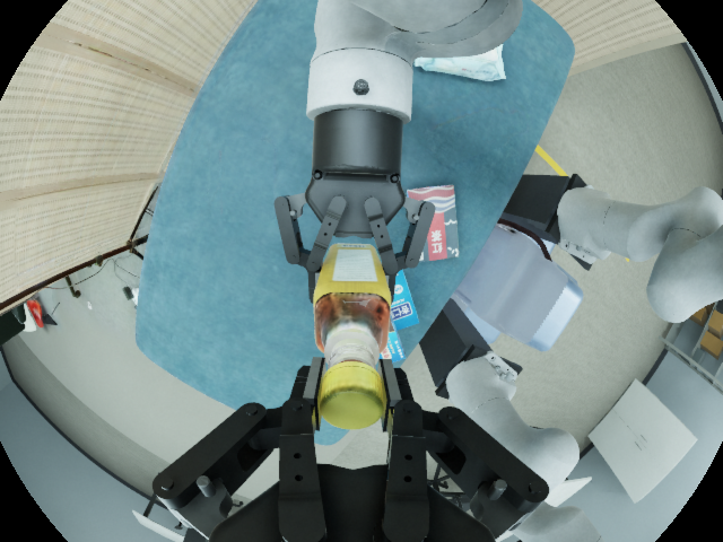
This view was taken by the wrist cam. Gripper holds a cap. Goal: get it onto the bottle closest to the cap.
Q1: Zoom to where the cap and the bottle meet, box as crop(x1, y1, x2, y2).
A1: crop(300, 310, 420, 430)
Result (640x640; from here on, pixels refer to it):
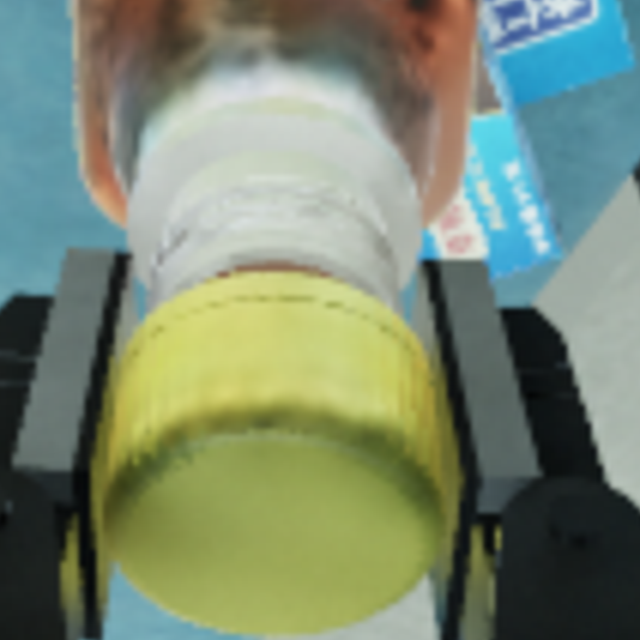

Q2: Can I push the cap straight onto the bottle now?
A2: Yes. It's lined up and straight, so push it straight on.
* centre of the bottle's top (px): [274, 344]
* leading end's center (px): [274, 385]
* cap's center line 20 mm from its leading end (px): [274, 535]
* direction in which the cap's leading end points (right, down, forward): [-0.03, -0.35, 0.94]

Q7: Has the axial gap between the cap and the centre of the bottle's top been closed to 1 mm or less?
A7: no
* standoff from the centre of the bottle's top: 6.5 mm
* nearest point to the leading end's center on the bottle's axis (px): [274, 385]
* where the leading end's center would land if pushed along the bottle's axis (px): [274, 344]
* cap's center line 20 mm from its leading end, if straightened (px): [274, 530]
